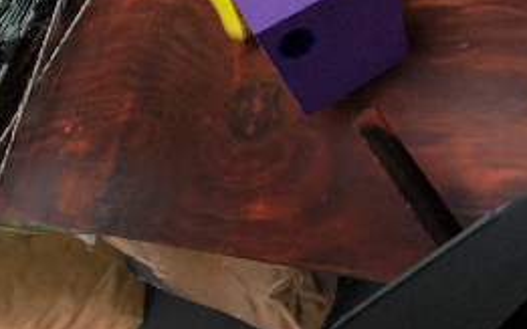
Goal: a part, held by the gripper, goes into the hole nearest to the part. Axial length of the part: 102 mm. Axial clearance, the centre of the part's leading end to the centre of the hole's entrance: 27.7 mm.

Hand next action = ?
Tilt the part's rear end 15.2° toward the viewer, pivoting on its leading end. Move the part 4.3 mm to the left and 7.2 mm toward the viewer. Then guide it straight in.
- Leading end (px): (363,113)
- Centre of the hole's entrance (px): (296,43)
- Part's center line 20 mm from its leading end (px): (408,178)
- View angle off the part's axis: 73.8°
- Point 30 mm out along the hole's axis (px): (345,117)
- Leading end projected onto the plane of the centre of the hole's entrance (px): (318,49)
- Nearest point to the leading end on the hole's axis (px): (341,111)
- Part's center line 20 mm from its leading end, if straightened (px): (405,173)
